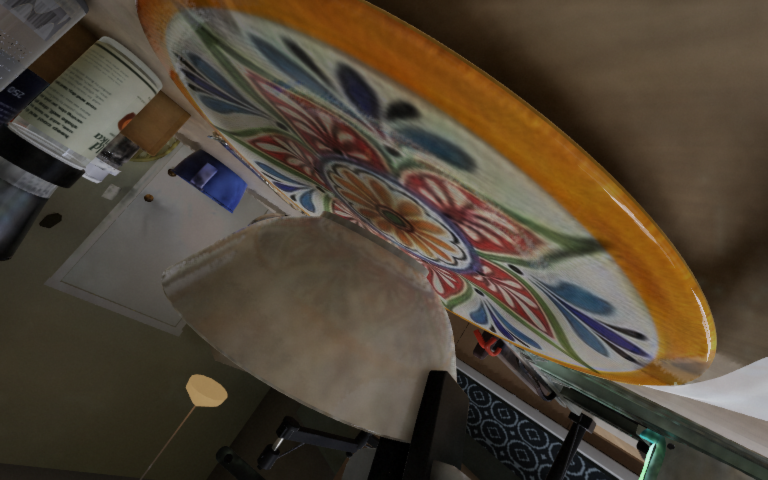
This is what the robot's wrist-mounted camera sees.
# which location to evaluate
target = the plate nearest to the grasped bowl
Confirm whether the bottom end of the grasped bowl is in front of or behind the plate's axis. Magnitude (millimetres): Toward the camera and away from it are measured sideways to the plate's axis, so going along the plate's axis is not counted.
Can't tell exactly from this view: probably between 25.0 mm in front and 14.0 mm in front. A closer look or another angle would help.
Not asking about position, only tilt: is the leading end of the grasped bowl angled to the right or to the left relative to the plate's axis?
Left
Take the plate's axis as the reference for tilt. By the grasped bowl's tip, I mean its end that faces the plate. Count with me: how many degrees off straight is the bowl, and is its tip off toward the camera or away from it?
4 degrees, toward the camera.
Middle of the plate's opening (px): [383, 234]
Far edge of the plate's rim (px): [368, 256]
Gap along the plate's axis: 9.3 mm
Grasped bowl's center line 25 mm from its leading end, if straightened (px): [346, 284]
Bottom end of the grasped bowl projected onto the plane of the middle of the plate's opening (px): [385, 227]
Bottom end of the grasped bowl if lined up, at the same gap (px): [374, 248]
